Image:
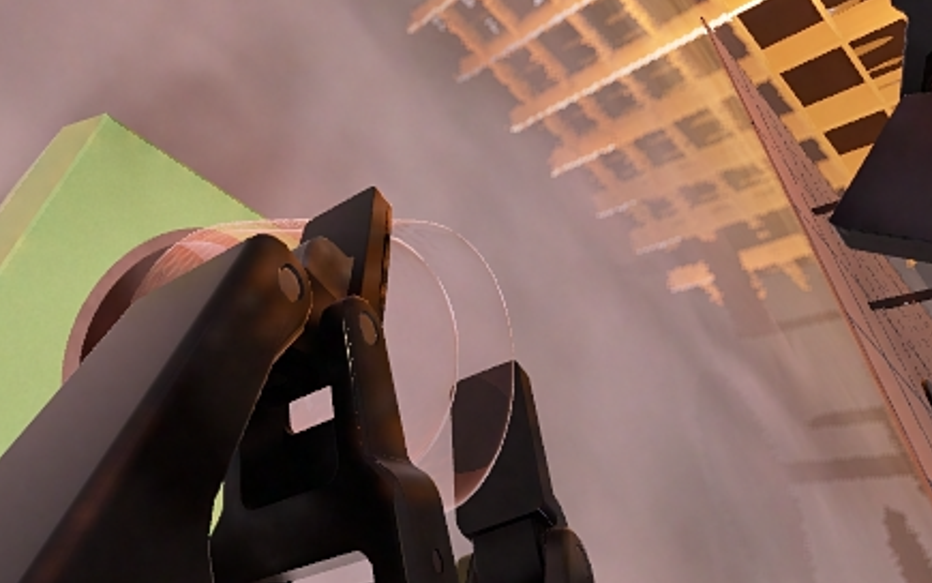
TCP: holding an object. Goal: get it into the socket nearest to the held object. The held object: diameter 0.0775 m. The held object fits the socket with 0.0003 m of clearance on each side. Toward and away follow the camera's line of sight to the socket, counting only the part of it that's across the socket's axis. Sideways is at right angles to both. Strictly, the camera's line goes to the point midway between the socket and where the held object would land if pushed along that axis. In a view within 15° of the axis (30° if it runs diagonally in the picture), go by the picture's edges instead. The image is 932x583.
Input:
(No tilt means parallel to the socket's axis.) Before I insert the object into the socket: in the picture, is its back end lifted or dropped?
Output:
Lifted
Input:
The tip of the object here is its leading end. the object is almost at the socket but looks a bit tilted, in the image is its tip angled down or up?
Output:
its tip is angled down.
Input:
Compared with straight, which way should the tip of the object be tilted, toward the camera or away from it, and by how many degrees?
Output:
Toward the camera, 5°
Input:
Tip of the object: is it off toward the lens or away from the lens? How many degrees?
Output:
Away from the lens, 5°
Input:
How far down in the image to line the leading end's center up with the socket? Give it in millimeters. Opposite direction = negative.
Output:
7
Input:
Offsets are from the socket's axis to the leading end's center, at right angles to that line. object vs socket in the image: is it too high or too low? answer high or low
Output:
high
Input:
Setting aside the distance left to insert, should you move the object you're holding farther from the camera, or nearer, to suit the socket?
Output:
Farther
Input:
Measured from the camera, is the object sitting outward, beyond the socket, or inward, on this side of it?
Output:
Inward
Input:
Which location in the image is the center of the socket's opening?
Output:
(186, 345)
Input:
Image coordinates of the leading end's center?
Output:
(233, 338)
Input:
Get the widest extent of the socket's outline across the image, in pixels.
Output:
233 px
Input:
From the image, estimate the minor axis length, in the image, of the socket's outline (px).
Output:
176 px
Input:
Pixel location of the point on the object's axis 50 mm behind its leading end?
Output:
(322, 346)
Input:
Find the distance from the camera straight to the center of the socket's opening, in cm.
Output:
24.6 cm
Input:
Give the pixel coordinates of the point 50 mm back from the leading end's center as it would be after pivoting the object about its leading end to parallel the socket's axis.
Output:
(330, 364)
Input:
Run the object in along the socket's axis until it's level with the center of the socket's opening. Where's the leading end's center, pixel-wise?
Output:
(182, 325)
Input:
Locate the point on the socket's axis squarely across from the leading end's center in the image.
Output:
(237, 361)
